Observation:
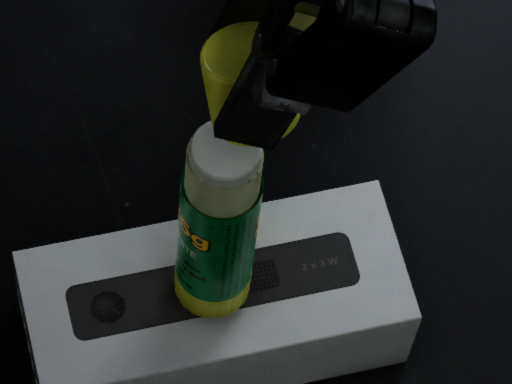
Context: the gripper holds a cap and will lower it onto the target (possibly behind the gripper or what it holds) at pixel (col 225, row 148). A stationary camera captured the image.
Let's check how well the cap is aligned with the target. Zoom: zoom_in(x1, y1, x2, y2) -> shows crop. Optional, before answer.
zoom_in(110, 40, 310, 240)
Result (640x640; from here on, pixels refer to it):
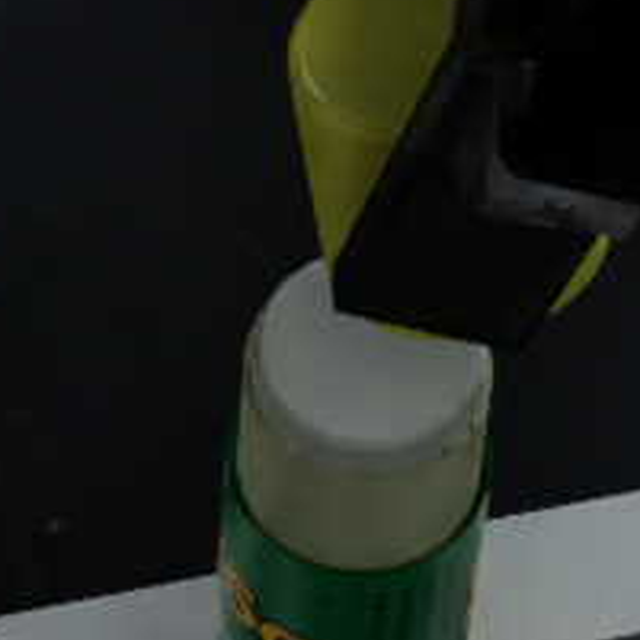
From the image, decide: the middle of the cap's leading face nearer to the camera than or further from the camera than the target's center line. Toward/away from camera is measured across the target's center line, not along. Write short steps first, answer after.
Lower end at x=466, y=238, target at x=370, y=347
Gap along the axis ≈ 17.3 mm
Pushed straight on, it lands at x=456, y=320
Its miss has a component of 36.3 px further from the camera
Scale that way ≈ 8.06 px/mm
Offset = 36.3 / 8.06 = 4.5 mm
Answer: Further
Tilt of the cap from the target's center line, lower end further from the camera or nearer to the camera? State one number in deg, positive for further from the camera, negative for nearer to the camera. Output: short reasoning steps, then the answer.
Lower end at x=466, y=238
20 mm back along its center line: x=443, y=100
If it were straight, that would be at x=479, y=137
The difference has a component of 37.4 px further from the camera
At about 8.31 px/mm, that's 37.4 / 8.31 = 4.5 mm
Its back end leans asin(4.5 / 20) = 13° that way, so its lower end points nearer to the camera
Answer: -13
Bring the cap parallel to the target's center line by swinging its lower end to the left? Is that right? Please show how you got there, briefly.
Lower end at x=466, y=238
20 mm back along its center line: x=443, y=100
If it were straight, that would be at x=479, y=137
The difference has a component of 40.1 px to the left
At about 9.79 px/mm, that's 40.1 / 9.79 = 4.1 mm
Its back end leans asin(4.1 / 20) = 12° that way, so its lower end points to the right
Answer: Yes
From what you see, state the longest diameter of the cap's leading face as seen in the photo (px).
289
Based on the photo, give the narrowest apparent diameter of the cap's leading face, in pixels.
202
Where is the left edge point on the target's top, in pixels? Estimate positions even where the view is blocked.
x=254, y=333
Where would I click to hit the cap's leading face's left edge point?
x=324, y=242
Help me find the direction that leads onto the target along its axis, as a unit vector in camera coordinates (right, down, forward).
[-0.06, 0.47, 0.88]
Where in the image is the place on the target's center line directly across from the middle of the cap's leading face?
x=378, y=265
